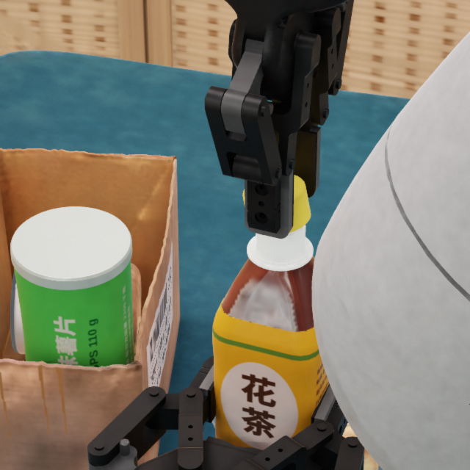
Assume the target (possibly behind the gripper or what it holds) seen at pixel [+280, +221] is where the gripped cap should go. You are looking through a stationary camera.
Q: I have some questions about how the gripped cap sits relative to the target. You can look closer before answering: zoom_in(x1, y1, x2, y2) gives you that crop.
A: zoom_in(220, 190, 320, 290)
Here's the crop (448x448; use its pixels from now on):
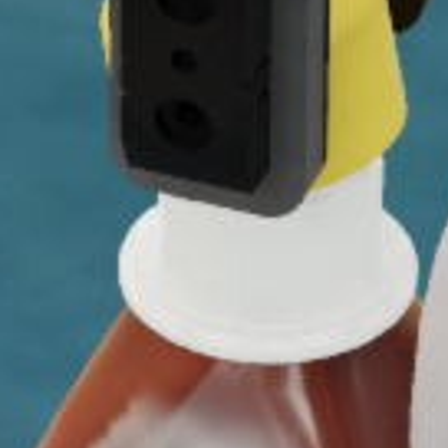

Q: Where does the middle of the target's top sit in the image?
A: [270, 139]

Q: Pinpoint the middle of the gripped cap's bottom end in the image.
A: [264, 128]

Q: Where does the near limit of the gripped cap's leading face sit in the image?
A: [261, 203]

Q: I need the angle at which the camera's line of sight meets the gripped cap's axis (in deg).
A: 60 degrees

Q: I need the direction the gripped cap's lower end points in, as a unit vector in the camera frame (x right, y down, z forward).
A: [0.16, 0.84, 0.51]

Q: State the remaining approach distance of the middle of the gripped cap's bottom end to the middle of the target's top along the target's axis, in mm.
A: 7 mm

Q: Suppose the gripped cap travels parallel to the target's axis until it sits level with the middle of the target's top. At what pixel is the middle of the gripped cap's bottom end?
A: [263, 181]

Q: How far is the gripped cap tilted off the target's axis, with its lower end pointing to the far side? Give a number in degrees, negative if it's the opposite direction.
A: -4

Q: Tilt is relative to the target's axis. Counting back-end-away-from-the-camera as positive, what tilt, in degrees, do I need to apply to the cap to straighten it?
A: -4 degrees

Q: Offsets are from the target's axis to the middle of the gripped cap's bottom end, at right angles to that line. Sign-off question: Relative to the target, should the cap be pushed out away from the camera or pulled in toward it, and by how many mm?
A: Out away from the camera, 8 mm

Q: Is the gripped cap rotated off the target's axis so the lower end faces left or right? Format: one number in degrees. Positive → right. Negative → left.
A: 9

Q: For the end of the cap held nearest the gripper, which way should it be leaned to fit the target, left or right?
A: right

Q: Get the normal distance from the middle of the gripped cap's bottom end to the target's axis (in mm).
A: 8 mm
